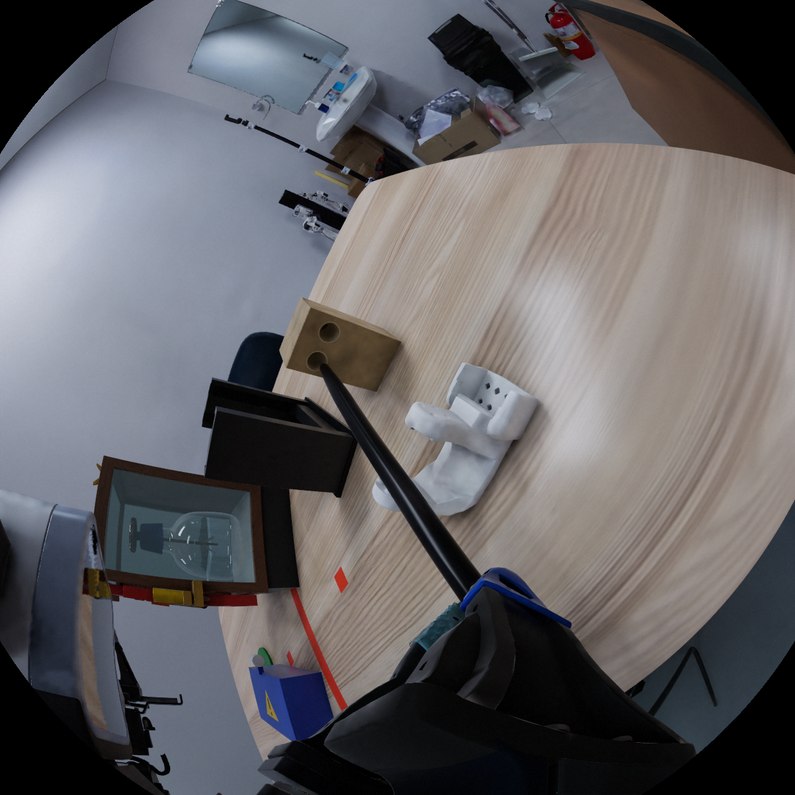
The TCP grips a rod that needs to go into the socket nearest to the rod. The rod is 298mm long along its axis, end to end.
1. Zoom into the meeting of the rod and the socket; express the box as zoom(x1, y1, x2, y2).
zoom(280, 320, 380, 420)
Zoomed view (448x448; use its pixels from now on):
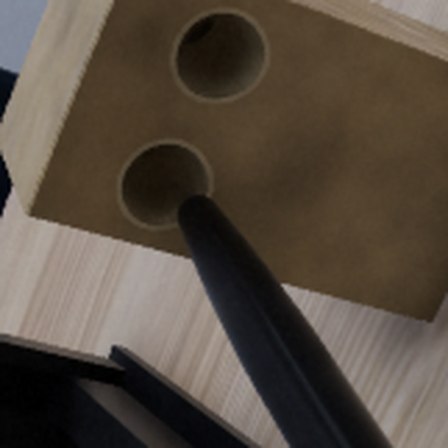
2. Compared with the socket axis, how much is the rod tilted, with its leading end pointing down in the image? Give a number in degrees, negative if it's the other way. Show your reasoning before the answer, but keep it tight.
Leading end at [195, 209]
50 mm back along its center line: [280, 348]
If it were straight, that would be at [286, 350]
The difference has a component of 3.3 px up in the image
At about 5.91 px/mm, that's 3.3 / 5.91 = 0.6 mm
Its rear end leans asin(0.6 / 50) = 1° that way, so its leading end points down in the image
So: +1
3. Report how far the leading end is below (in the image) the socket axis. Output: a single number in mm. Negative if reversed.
+1.6
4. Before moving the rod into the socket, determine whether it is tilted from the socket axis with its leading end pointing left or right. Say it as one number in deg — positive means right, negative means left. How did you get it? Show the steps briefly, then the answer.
Leading end at [195, 209]
50 mm back along its center line: [280, 348]
If it were straight, that would be at [286, 350]
The difference has a component of 5.8 px left
At about 6.77 px/mm, that's 5.8 / 6.77 = 0.9 mm
Its rear end leans asin(0.9 / 50) = 1° that way, so its leading end points right
So: +1
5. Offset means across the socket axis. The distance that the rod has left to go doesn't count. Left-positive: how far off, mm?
-2.9 mm
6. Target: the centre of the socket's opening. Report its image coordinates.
[165, 185]
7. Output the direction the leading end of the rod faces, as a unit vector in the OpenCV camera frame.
[-0.43, -0.48, 0.76]
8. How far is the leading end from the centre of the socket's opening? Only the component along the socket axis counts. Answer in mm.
8.8 mm
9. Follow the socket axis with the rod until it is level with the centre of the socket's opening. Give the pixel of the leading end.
[182, 190]
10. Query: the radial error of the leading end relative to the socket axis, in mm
3.3
